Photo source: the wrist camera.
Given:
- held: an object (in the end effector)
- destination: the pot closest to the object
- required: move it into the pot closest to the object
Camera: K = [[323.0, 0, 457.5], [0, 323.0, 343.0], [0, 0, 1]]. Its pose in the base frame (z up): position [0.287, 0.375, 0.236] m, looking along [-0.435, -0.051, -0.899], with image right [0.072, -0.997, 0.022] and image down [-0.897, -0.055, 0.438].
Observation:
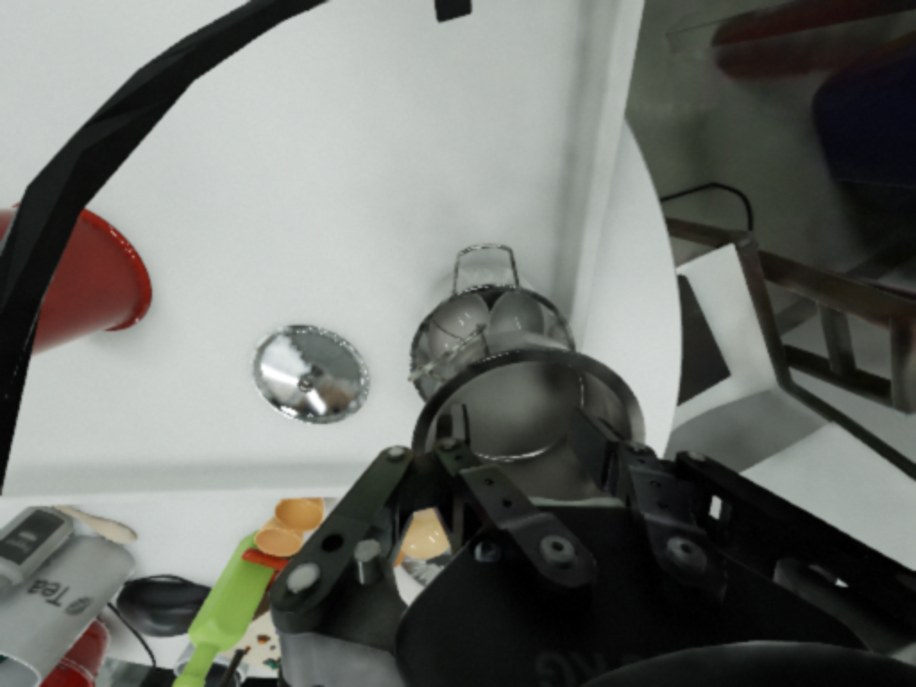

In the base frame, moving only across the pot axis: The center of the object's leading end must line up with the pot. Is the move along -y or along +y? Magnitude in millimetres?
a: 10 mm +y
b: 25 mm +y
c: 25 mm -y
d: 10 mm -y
a
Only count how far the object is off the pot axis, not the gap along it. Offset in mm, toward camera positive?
-16 mm
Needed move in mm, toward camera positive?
16 mm
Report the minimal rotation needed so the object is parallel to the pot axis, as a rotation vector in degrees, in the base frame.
[1, -4, 0]
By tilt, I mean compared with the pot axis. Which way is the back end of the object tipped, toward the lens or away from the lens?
Toward the lens
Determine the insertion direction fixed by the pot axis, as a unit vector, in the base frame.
[0.00, 0.00, -1.00]
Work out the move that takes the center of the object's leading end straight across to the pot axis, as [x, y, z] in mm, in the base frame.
[13.8, 9.9, 0.0]
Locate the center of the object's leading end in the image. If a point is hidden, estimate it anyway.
(510, 400)
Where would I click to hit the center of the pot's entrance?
(493, 365)
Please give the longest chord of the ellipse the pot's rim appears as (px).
156 px
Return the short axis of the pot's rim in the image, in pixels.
135 px
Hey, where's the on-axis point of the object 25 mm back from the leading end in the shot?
(519, 427)
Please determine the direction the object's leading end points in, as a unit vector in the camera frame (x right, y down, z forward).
[-0.02, -0.37, 0.93]
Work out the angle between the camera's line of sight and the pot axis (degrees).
31 degrees
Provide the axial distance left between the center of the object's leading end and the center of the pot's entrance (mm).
14 mm
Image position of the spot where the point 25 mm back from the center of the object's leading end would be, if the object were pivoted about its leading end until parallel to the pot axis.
(519, 431)
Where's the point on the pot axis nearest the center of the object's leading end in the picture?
(496, 378)
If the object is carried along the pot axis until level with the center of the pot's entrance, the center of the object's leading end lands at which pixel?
(506, 386)
